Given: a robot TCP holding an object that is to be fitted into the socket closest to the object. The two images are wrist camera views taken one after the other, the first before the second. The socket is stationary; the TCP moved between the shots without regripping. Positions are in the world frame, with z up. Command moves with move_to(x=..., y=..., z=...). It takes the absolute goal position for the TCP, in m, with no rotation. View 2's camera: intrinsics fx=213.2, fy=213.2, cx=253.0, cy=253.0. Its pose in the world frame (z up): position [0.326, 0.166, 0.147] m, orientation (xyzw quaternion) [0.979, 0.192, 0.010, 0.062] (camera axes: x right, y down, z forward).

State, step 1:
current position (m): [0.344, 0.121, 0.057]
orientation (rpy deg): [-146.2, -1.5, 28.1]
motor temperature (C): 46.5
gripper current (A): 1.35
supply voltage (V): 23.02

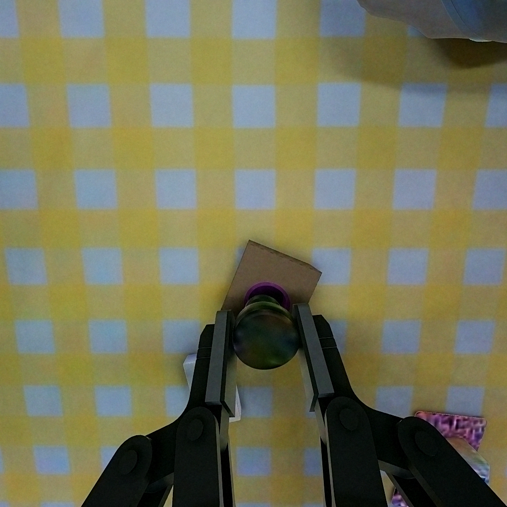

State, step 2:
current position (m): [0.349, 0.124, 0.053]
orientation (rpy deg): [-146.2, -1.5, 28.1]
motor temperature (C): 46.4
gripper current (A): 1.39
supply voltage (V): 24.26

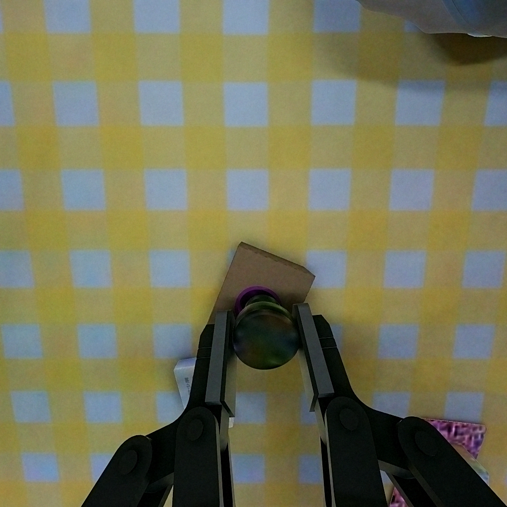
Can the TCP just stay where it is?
move_to(x=0.349, y=0.124, z=0.053)
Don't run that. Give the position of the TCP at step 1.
[0.344, 0.121, 0.057]
